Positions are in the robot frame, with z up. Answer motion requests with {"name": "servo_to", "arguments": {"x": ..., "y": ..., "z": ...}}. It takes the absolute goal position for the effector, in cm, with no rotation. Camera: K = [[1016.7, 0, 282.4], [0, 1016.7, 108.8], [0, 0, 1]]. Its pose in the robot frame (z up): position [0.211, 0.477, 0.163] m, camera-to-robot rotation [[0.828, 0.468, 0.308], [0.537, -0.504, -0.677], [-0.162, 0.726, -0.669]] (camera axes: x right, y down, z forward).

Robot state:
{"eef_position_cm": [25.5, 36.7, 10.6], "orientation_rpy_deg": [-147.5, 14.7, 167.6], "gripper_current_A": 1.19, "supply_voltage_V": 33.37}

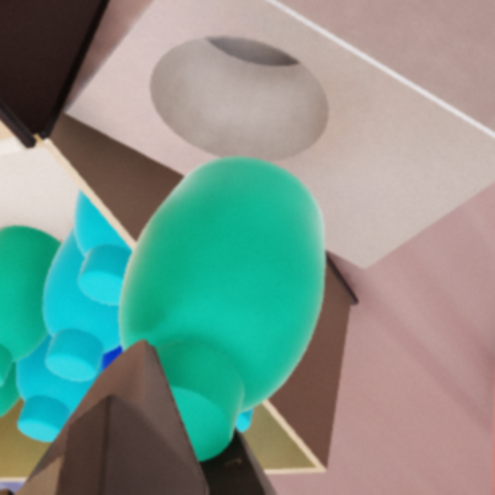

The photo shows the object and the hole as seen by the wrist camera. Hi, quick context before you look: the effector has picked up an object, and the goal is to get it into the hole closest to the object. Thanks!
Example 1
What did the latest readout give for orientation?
[-147.5, 14.7, 167.6]
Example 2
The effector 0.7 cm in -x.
{"name": "servo_to", "arguments": {"x": 24.8, "y": 36.7, "z": 10.6}}
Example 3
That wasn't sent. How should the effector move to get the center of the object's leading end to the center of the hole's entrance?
{"name": "servo_to", "arguments": {"x": 25.0, "y": 36.3, "z": 8.3}}
